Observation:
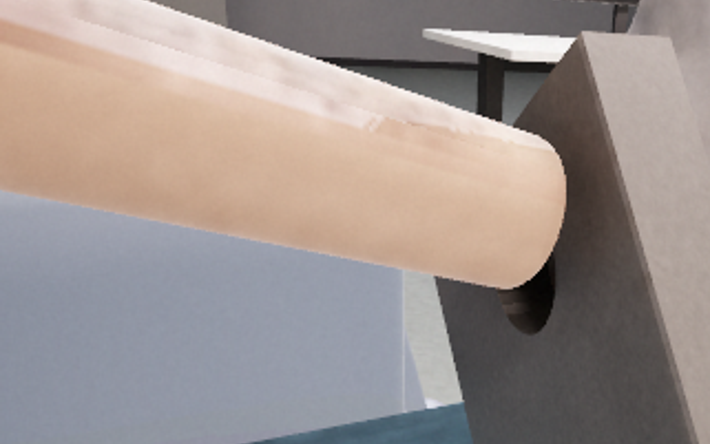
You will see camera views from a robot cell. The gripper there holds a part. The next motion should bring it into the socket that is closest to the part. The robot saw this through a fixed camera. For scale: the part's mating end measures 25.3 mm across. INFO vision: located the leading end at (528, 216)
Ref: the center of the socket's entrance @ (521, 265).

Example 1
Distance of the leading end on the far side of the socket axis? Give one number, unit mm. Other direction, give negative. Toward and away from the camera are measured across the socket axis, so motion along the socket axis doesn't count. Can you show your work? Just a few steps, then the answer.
Leading end at (528, 216), socket at (521, 265)
Gap along the axis ≈ 6.4 mm
Pushed straight in, it lands at (561, 213)
Its miss has a component of 44.7 px to the near side
Scale that way ≈ 2.56 px/mm
Offset = 44.7 / 2.56 = 17.5 mm
Answer: -17.5
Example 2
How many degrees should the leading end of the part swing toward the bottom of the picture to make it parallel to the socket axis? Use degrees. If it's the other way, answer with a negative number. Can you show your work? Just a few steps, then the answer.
Leading end at (528, 216)
50 mm back along its center line: (200, 128)
If it were straight, that would be at (196, 239)
The difference has a component of 107.8 px toward the top of the picture
At about 7.84 px/mm, that's 107.8 / 7.84 = 13.8 mm
Its tail end leans asin(13.8 / 50) = 16° that way, so its leading end points toward the bottom of the picture
Answer: -16
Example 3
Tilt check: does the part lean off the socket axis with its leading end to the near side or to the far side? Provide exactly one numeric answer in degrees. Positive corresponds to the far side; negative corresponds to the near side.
6
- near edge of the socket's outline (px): (555, 264)
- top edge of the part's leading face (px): (538, 143)
